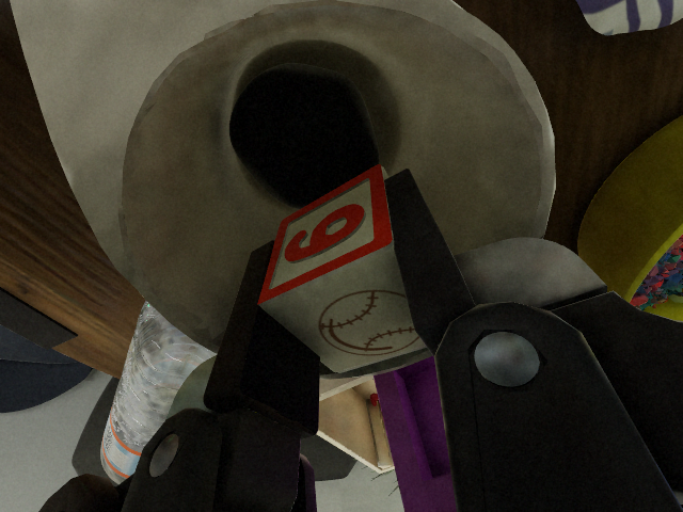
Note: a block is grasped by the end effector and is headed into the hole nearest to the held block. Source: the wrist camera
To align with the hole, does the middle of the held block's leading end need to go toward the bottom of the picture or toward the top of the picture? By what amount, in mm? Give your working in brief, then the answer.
Leading end at (385, 307), hole at (455, 395)
Gap along the axis ≈ 39.9 mm
Pushed straight in, it lands at (438, 373)
Its miss has a component of 25.9 px toward the top of the picture
Scale that way ≈ 3.14 px/mm
Offset = 25.9 / 3.14 = 8.2 mm
Answer: 8.2 mm down
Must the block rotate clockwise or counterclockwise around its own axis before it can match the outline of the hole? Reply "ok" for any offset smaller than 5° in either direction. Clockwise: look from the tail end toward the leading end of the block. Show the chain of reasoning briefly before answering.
Across its leading end, its midline runs from (338, 325) to (440, 287)
Matched to the hole, that would run from (338, 332) to (437, 280)
So it's rolled about 10° clockwise
Answer: Counterclockwise
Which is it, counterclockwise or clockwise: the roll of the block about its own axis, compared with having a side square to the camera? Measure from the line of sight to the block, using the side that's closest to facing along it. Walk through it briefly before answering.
Across its leading end, its midline runs from (338, 325) to (440, 287)
Square to the camera, that would run from (342, 343) to (429, 271)
So it's rolled about 25° clockwise
Answer: Clockwise
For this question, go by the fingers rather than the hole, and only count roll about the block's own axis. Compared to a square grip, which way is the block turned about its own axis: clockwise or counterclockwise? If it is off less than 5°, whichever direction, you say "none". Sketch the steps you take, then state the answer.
Across its leading end, its midline runs from (338, 325) to (440, 287)
Square in the fingers, that would run from (338, 326) to (439, 285)
So it's rolled about 2° clockwise
Answer: none
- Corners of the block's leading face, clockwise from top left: (339, 287), (428, 249), (457, 339), (336, 375)
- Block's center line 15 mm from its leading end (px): (356, 272)
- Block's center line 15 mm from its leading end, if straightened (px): (357, 271)
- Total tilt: 1°
